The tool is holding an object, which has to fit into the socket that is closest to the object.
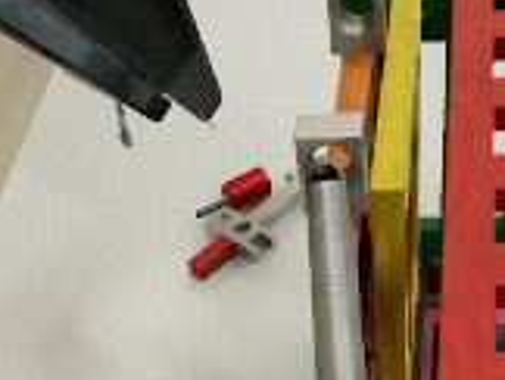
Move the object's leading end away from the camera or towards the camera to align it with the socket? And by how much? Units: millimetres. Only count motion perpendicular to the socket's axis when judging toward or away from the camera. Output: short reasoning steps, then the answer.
Leading end at [324, 165], socket at [330, 169]
Gap along the axis ≈ 4.0 mm
Pushed straight in, it lands at [326, 153]
Its miss has a component of 14.3 px towards the camera
Scale that way ≈ 4.61 px/mm
Offset = 14.3 / 4.61 = 3.1 mm
Answer: away, 3.1 mm

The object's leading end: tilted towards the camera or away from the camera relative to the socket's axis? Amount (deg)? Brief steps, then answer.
If it were straight, the object would be seen about 33° from end-on
It's seen about 27° from end-on
Its back end leans 33 - 27 = 6° towards the camera, so its leading end points away from the camera
Answer: away, 6 deg

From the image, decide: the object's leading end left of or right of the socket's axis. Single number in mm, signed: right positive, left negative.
-1.5

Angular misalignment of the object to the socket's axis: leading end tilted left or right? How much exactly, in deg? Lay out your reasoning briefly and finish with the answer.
Leading end at [324, 165]
50 mm back along its center line: [336, 320]
If it were straight, that would be at [294, 343]
The difference has a component of 37.3 px right
At about 5.95 px/mm, that's 37.3 / 5.95 = 6.3 mm
Its back end leans asin(6.3 / 50) = 7° that way, so its leading end points left
Answer: left, 7 deg
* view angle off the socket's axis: 33 deg
